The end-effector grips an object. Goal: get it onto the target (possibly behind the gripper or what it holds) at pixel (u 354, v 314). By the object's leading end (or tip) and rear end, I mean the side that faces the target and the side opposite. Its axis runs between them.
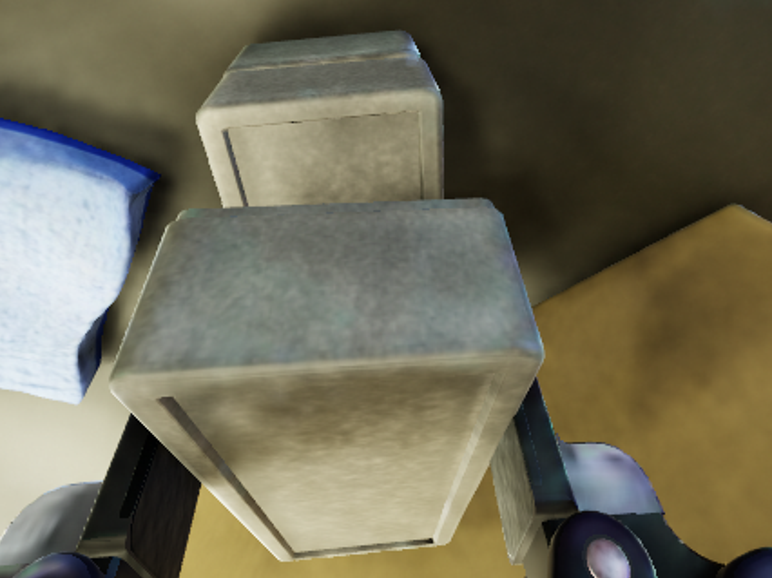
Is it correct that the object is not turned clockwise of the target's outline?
No
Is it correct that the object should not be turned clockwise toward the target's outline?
Yes
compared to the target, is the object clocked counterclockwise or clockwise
clockwise
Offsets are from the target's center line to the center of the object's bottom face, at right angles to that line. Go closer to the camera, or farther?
Closer.
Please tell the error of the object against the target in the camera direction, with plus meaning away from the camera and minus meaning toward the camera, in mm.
+3.8 mm
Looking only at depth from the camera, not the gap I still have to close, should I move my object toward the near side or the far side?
Toward the near side.
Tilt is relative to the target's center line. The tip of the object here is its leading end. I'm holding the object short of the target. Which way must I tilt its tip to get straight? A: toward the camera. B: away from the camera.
B
